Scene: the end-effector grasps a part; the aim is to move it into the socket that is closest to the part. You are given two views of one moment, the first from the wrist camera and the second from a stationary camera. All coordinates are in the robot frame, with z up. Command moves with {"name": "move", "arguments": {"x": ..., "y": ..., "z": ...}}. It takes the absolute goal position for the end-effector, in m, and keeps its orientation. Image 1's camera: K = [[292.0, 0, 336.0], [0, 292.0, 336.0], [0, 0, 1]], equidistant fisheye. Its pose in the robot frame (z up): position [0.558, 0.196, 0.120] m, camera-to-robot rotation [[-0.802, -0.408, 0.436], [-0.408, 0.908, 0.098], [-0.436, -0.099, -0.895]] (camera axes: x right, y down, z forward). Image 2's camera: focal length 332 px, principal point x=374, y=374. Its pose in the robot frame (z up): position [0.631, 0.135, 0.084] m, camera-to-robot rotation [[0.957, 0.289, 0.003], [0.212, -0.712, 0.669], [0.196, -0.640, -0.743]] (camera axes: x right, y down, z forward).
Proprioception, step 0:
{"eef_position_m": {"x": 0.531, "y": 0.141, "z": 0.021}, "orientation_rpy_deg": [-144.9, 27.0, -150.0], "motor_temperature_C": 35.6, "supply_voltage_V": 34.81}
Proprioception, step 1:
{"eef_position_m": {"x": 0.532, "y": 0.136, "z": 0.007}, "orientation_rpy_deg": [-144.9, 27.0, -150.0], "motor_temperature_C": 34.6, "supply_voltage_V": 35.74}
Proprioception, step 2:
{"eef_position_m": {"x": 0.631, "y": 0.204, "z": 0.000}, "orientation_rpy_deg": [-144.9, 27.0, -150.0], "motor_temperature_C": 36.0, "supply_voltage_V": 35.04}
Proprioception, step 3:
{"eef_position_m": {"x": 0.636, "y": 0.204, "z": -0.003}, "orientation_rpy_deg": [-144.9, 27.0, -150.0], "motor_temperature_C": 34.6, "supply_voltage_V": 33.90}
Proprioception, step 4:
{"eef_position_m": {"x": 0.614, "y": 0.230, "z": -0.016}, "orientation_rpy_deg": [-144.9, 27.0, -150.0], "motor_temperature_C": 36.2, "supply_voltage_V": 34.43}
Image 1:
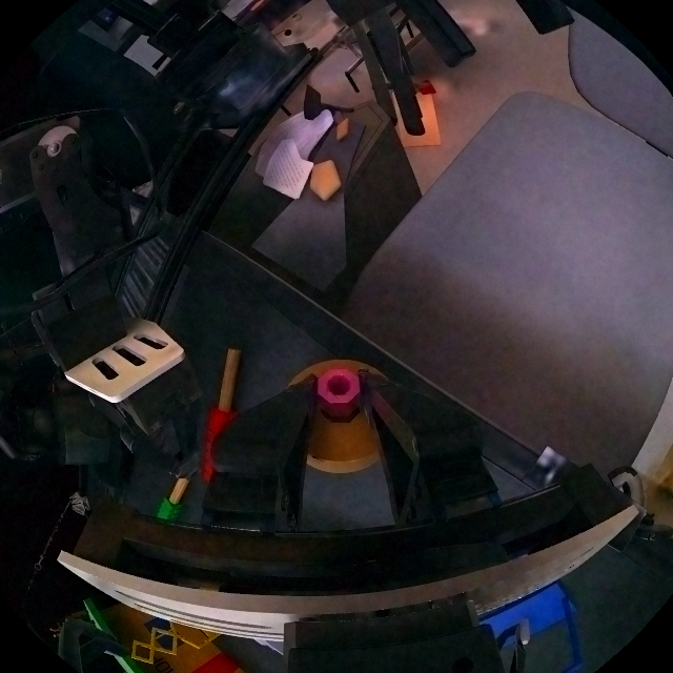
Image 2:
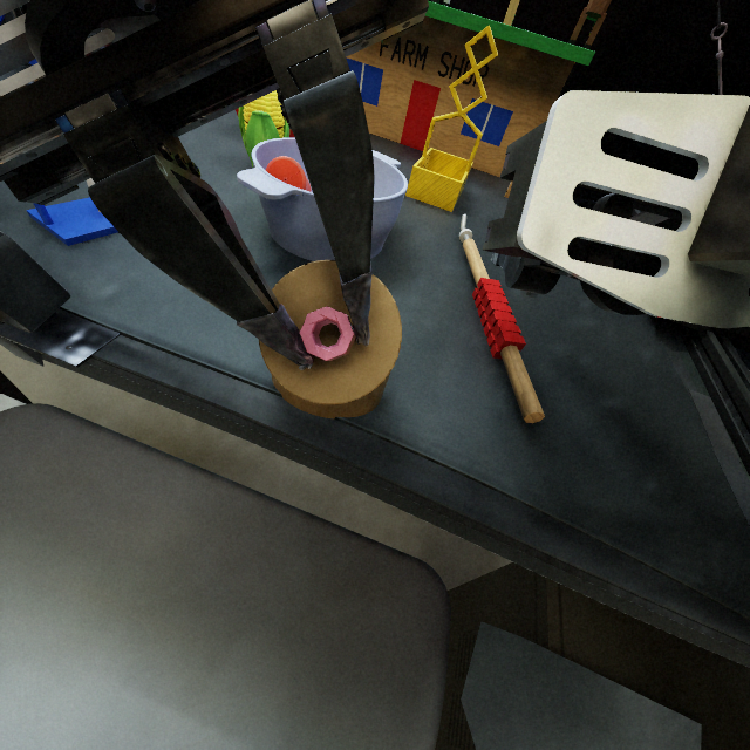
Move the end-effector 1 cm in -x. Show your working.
Now at {"x": 0.614, "y": 0.230, "z": -0.016}
Move by {"x": -0.010, "y": 0.000, "z": 0.000}
x: 0.614 - 0.010 = 0.604
y: 0.230 + 0.000 = 0.230
z: -0.016 + 0.000 = -0.016
Final answer: {"name": "move", "arguments": {"x": 0.604, "y": 0.230, "z": -0.016}}
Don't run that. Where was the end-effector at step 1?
{"x": 0.532, "y": 0.136, "z": 0.007}
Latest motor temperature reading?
36.2 C
